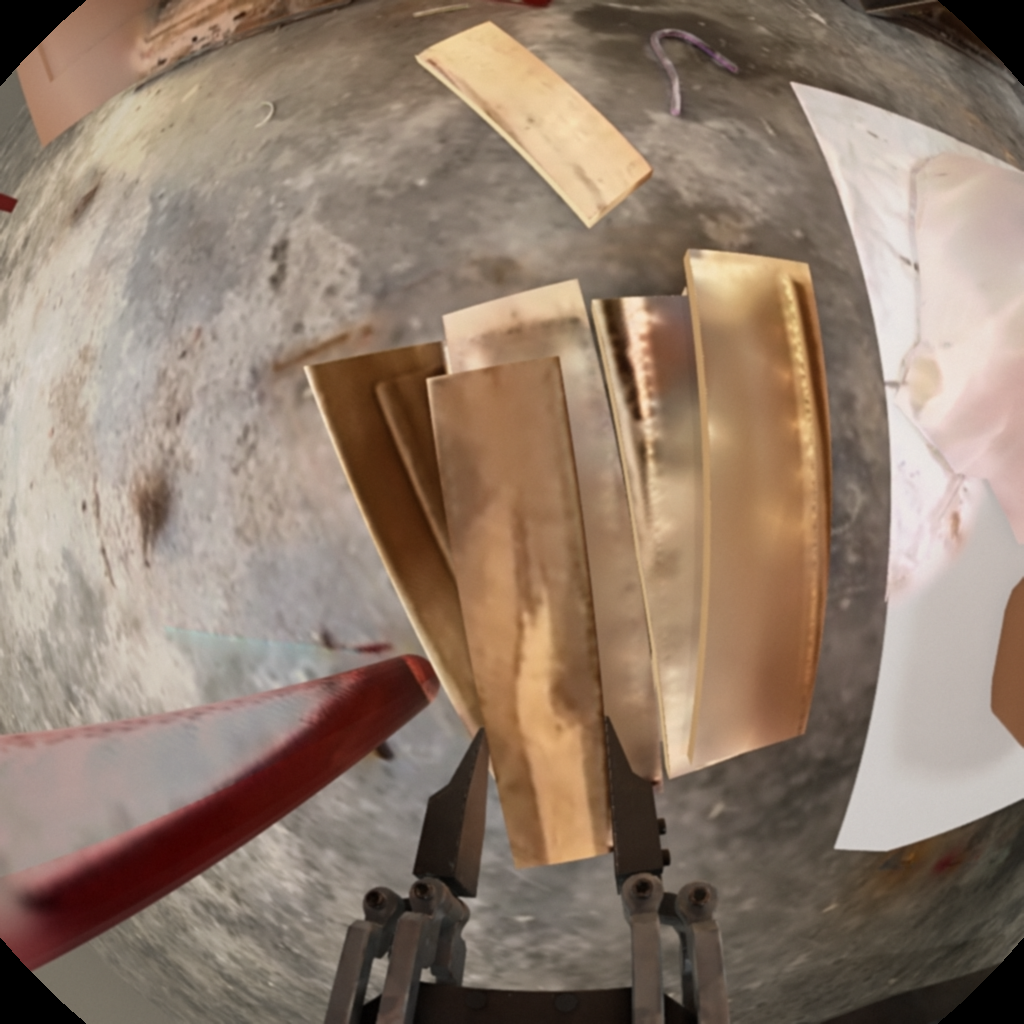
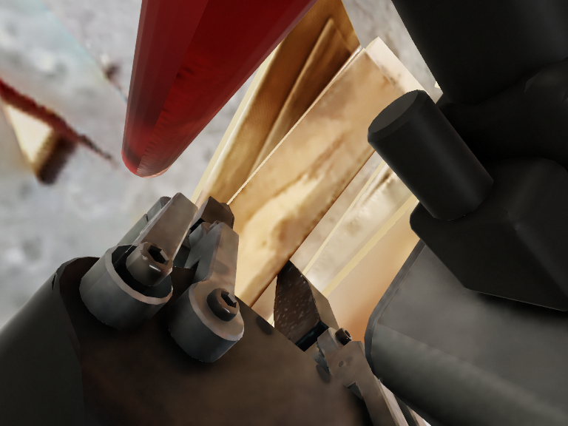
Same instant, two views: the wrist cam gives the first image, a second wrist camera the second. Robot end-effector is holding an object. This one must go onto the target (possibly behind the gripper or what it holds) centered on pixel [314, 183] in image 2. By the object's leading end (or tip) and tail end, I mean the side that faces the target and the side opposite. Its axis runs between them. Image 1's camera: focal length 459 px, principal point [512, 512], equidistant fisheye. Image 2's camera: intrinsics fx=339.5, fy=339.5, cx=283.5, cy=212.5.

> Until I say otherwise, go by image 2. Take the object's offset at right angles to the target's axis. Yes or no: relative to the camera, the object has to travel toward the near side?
No

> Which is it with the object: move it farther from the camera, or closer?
Move it farther from the camera, 23.3 mm.

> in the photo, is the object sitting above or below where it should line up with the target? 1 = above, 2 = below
2

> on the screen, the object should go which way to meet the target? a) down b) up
b

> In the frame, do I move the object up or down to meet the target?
up
